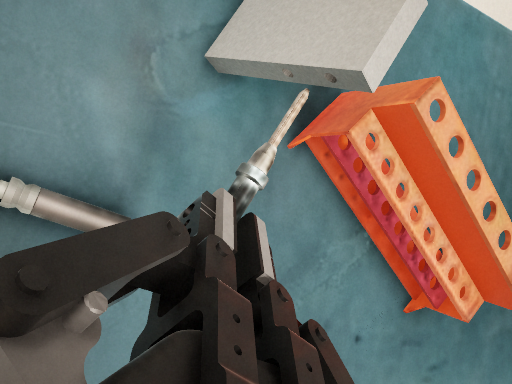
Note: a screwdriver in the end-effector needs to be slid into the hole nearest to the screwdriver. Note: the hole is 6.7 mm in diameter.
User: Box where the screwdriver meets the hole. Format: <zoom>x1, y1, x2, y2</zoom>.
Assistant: <zoom>250, 40, 360, 150</zoom>
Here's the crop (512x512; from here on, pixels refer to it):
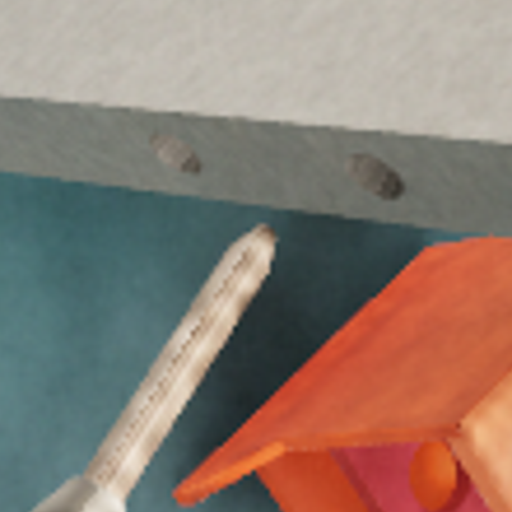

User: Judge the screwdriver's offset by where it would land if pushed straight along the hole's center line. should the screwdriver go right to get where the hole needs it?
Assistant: yes

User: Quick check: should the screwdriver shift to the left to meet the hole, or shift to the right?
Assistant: It should shift to the right.

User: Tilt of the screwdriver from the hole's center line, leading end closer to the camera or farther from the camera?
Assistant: Farther

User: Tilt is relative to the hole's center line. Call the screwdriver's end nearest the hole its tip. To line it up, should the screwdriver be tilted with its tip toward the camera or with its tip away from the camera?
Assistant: Tilt it 7° with its tip toward the camera.

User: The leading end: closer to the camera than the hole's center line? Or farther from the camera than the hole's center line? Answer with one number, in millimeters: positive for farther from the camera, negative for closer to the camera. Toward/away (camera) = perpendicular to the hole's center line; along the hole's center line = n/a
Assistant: 4

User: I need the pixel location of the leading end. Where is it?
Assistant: (266, 231)

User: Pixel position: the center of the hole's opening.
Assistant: (374, 176)

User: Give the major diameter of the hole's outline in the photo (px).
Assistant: 67 px

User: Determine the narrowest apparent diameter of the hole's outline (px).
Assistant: 33 px

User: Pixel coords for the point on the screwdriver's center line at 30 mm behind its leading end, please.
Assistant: (117, 464)

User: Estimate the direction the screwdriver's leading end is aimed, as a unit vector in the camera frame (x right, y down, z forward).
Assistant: [0.51, -0.81, 0.30]

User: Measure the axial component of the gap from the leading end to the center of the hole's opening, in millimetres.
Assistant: 9 mm

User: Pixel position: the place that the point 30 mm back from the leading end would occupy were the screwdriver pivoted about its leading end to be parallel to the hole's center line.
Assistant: (109, 475)

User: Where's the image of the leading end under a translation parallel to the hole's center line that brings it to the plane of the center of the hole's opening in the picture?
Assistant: (313, 158)
